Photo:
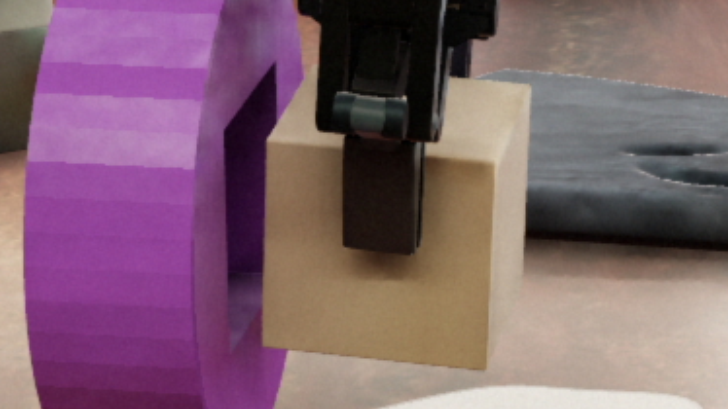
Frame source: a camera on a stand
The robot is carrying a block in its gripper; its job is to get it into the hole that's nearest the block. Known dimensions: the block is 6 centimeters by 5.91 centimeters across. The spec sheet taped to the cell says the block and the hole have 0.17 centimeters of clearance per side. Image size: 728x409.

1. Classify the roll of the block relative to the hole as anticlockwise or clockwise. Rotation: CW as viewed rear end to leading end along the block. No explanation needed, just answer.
anticlockwise

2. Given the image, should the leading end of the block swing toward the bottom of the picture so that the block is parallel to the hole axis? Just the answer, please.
yes

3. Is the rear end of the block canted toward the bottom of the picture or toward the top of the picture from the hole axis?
down

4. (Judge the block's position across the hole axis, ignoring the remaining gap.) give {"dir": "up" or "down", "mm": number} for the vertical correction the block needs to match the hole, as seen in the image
{"dir": "down", "mm": 1}

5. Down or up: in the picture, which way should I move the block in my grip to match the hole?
down

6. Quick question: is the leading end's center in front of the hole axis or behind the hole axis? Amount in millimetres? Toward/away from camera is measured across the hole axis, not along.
Unclear from this view: probably between 5 mm in front and 6 mm behind. A closer look or another angle would help.

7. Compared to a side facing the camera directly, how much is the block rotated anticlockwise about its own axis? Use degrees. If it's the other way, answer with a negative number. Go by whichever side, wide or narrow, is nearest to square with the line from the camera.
22.4

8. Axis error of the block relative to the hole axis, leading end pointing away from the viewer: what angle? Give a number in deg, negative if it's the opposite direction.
-1.4
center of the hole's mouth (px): x=252, y=205
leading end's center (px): x=286, y=203
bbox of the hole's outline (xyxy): [223, 59, 280, 356]
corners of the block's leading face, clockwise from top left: x=312, y=62, x=306, y=263, x=260, y=348, x=265, y=139
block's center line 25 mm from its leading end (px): x=378, y=212
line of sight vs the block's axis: 79.5 degrees
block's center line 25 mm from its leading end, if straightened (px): x=378, y=208
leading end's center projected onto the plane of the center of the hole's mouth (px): x=253, y=201
